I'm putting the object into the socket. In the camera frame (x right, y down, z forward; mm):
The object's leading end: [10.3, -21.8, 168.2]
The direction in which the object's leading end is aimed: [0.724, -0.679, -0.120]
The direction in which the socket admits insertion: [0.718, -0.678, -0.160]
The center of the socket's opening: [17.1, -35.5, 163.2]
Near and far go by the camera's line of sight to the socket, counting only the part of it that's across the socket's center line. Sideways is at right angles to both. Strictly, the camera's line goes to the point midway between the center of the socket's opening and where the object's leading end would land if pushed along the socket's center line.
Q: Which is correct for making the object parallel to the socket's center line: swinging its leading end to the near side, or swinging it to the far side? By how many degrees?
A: Near side, 2.3°
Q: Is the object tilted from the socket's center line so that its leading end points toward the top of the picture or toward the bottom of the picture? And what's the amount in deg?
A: Down, 0.3°
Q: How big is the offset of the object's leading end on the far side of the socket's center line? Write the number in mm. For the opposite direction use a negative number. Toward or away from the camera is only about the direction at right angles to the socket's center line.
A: 2.3
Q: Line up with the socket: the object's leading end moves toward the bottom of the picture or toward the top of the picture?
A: Up
